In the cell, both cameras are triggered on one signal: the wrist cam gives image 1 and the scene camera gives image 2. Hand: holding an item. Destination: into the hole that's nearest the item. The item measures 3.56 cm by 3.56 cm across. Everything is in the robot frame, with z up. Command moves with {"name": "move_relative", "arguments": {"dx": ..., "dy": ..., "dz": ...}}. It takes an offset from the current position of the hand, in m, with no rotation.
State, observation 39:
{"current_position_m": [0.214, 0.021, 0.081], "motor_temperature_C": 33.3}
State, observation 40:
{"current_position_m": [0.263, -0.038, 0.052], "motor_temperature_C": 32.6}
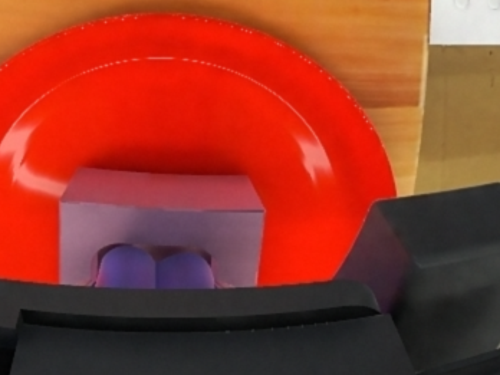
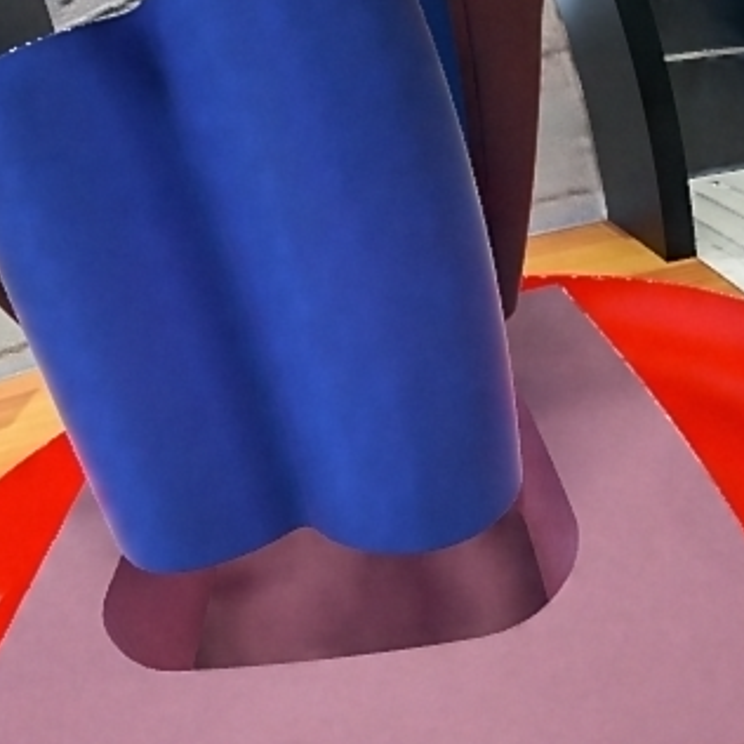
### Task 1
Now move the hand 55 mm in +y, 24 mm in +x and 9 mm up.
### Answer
{"name": "move_relative", "arguments": {"dx": 0.024, "dy": 0.055, "dz": 0.009}}

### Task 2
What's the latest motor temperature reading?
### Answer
32.6 C
